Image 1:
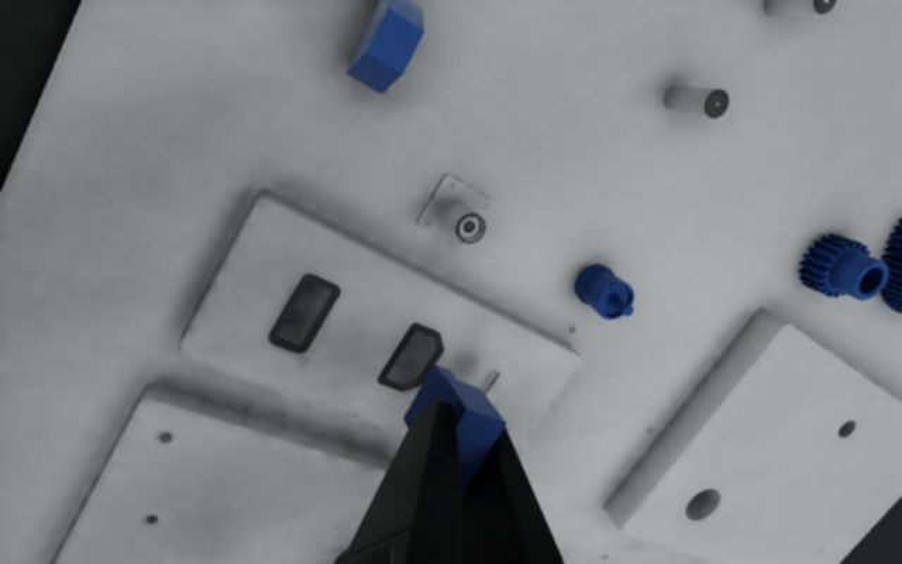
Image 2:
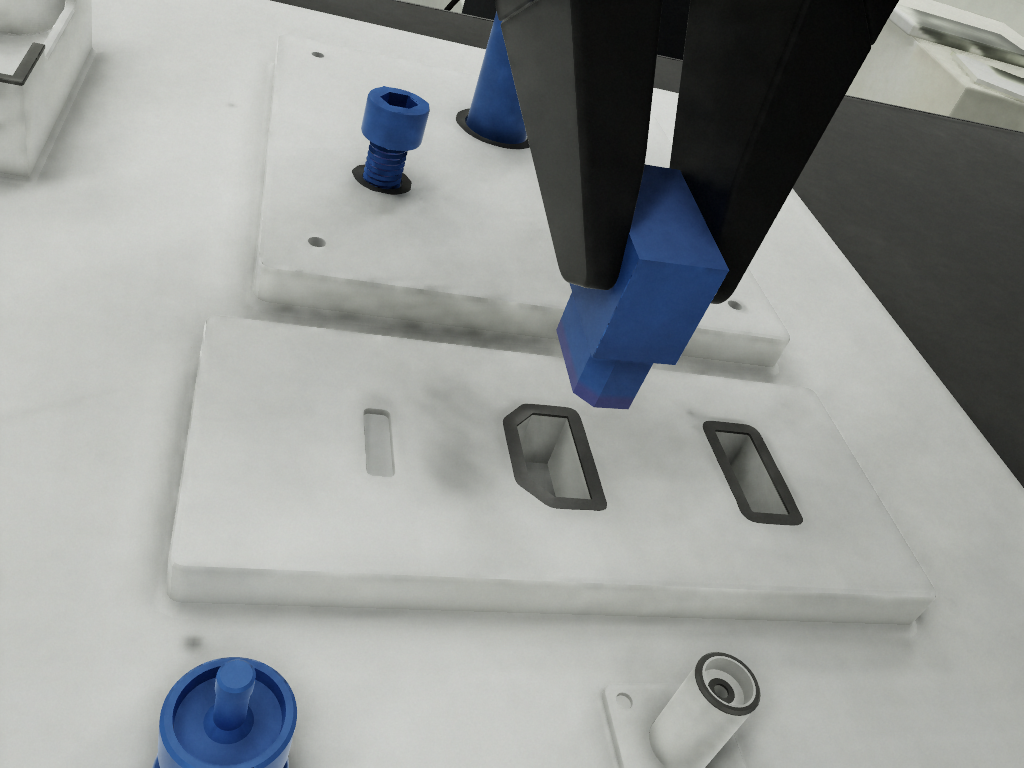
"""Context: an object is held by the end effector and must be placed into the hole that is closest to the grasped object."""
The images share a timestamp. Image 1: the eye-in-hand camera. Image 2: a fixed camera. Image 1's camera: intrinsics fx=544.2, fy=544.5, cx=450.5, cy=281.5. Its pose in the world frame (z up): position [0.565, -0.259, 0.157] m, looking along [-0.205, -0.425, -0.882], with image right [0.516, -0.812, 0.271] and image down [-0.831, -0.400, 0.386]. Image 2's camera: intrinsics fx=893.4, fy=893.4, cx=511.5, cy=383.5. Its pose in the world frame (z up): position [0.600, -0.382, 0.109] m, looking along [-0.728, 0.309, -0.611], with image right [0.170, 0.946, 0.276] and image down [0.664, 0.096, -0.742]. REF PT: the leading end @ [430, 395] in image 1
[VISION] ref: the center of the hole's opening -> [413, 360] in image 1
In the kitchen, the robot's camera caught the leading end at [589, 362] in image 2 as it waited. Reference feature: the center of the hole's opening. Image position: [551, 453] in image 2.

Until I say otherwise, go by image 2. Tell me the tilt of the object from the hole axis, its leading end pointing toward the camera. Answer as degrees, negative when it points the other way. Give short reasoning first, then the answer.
If it were straight, the object would be seen about 55° from end-on
It's seen about 50° from end-on
Its rear end leans 55 - 50 = 5° toward the camera, so its leading end points away from the camera
Answer: -5
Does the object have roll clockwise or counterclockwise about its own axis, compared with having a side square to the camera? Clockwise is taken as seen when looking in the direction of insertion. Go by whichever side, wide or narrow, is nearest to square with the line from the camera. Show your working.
Across its leading end, its midline runs from [563, 360] to [614, 365]
Square to the camera, that would run from [564, 351] to [614, 374]
So it's rolled about 29° counterclockwise
Answer: counterclockwise
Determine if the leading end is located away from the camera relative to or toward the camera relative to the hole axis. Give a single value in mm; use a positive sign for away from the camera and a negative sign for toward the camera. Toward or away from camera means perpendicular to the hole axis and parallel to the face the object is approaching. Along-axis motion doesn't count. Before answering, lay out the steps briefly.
Image 2: leading end at [589, 362], hole at [551, 453]
Image 1: leading end at [430, 395], hole at [413, 360]
Let g be the gap along the axis, d the offset away from image 2's camera, and s the offset to the right in image 2
s ≈ -0.2 mm
In image 2 it looks 14.3 mm out along the axis: 0.76 g + 0.65 d = 14.3
In image 1 it looks 0.4 mm across the axis (right is positive): -0.98 d - 0.21 s = 0.4
Solving: g = 19.1 mm, d = -0.4 mm
Answer: -0.4
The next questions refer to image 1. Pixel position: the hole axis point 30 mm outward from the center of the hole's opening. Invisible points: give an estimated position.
[438, 419]
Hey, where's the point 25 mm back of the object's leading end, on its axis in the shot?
[461, 448]
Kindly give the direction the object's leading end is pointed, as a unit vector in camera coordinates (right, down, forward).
[-0.33, -0.32, 0.89]
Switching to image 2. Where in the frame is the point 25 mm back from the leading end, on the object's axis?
[653, 225]
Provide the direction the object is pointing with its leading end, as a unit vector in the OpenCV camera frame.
[-0.27, 0.68, 0.68]
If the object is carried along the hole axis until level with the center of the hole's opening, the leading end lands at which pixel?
[549, 454]
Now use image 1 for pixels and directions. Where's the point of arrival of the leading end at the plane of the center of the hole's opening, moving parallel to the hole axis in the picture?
[415, 359]
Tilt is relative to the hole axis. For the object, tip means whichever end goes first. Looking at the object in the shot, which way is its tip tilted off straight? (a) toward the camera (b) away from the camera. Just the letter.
b
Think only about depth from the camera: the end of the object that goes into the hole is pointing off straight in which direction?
Away from the camera
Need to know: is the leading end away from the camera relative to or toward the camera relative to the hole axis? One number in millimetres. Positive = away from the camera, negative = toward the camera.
0.2
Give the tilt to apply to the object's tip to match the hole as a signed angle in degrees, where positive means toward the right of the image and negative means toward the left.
+5°
